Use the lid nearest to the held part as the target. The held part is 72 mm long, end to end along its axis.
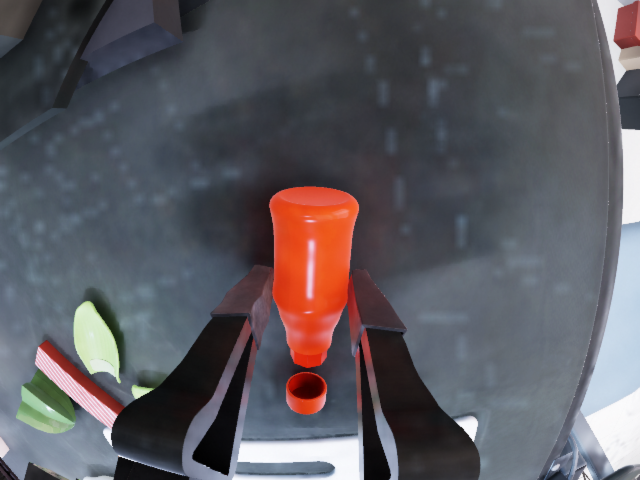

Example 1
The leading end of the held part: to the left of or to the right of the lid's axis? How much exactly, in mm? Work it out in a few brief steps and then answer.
Leading end at (308, 355), lid at (306, 385)
Gap along the axis ≈ 26.1 mm
Pushed straight in, it lands at (306, 393)
Its miss has a component of 0.6 px to the right
Scale that way ≈ 2.03 px/mm
Offset = 0.6 / 2.03 = 0.3 mm
So: 0.3 mm right

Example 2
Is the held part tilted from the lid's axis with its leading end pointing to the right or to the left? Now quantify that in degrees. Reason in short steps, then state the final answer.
Leading end at (308, 355)
50 mm back along its center line: (312, 253)
If it were straight, that would be at (313, 253)
The difference has a component of 1.1 px to the left
At about 2.77 px/mm, that's 1.1 / 2.77 = 0.4 mm
Its rear end leans asin(0.4 / 50) = 0° that way
So: 0°

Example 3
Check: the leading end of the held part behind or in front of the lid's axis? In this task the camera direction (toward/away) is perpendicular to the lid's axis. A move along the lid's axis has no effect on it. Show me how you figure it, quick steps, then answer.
Leading end at (308, 355), lid at (306, 385)
Gap along the axis ≈ 26.1 mm
Pushed straight in, it lands at (306, 393)
Its miss has a component of 7.3 px toward the viewer
Scale that way ≈ 1.48 px/mm
Offset = 7.3 / 1.48 = 4.9 mm
So: in front

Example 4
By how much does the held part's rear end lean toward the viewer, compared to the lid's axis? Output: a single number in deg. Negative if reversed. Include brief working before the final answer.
Leading end at (308, 355)
50 mm back along its center line: (312, 253)
If it were straight, that would be at (313, 253)
The difference has a component of 0.2 px toward the viewer
At about 1.18 px/mm, that's 0.2 / 1.18 = 0.2 mm
Its rear end leans asin(0.2 / 50) = 0° that way
So: 0

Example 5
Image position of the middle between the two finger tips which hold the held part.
(311, 275)

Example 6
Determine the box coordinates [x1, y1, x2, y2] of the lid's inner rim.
[289, 373, 323, 398]

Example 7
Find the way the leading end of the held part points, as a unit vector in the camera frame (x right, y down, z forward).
[-0.05, 0.92, 0.39]

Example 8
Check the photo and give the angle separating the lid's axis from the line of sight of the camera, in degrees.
41

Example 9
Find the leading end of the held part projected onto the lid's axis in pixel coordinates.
(308, 348)
